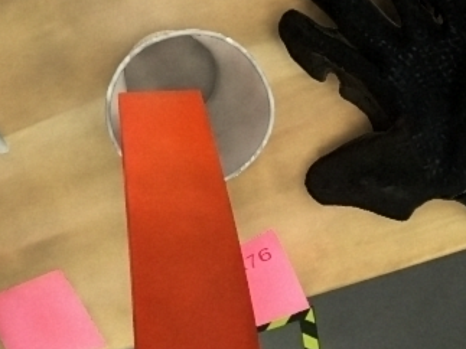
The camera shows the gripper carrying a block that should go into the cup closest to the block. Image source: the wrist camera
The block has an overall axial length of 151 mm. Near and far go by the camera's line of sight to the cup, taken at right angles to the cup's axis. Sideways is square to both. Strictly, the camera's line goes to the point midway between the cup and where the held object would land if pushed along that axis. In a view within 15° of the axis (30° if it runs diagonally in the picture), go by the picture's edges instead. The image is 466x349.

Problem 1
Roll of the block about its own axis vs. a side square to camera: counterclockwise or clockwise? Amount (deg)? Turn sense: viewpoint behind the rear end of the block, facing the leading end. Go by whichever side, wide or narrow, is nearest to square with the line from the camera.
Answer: clockwise, 8°
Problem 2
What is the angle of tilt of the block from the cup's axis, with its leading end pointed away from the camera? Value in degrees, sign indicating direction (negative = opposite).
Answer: -19
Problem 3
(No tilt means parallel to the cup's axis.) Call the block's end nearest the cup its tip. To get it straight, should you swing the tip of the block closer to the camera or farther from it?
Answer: farther
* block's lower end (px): (159, 123)
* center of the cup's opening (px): (192, 113)
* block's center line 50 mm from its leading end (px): (172, 202)
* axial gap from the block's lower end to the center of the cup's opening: 8 mm
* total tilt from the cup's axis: 20°
